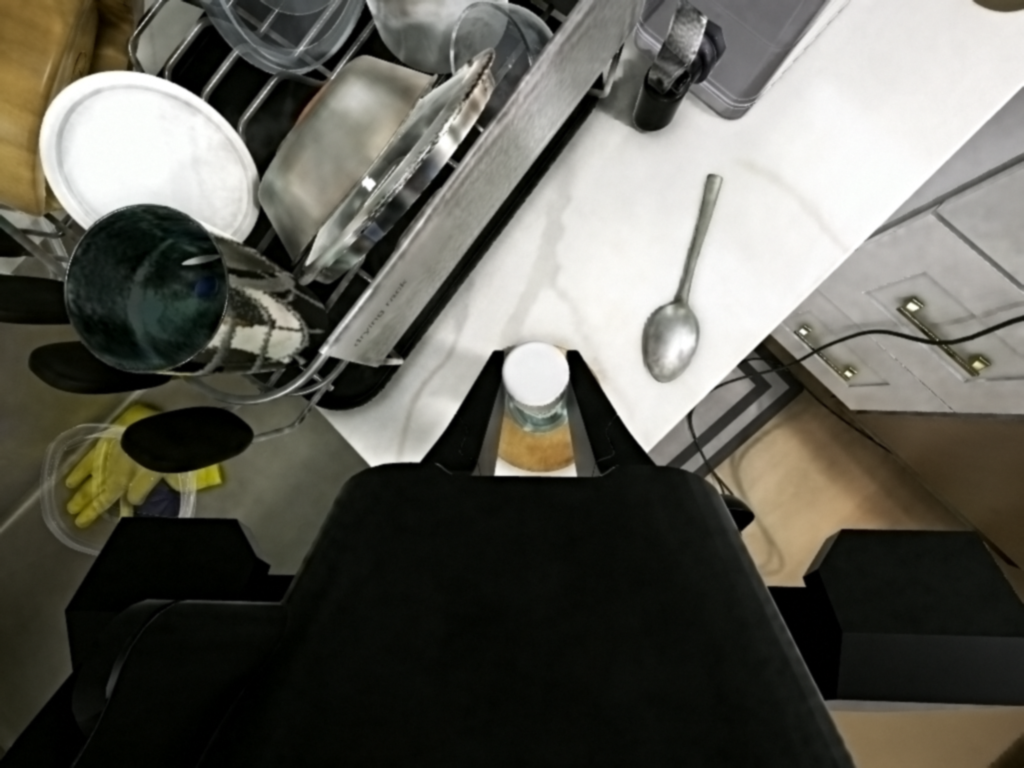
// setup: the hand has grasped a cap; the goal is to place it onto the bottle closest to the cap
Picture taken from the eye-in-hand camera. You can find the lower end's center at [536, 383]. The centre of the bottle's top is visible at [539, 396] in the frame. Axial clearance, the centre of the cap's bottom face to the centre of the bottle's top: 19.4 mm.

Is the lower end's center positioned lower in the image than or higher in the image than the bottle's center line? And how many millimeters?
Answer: higher, 5 mm
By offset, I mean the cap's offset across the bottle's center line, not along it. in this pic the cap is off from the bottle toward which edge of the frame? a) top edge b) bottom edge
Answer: a
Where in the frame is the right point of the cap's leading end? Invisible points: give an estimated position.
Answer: [566, 383]
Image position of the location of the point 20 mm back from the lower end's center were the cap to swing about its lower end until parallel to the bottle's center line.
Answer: [535, 380]
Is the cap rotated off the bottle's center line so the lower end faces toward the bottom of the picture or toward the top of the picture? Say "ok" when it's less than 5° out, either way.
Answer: down
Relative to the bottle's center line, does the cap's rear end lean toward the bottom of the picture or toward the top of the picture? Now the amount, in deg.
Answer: up, 7.1°
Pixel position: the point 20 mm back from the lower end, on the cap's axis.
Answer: [535, 373]
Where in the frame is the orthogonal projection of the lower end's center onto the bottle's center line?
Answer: [539, 396]
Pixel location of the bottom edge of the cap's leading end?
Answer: [536, 413]
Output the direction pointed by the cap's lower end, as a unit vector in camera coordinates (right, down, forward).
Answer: [0.07, 0.17, 0.98]
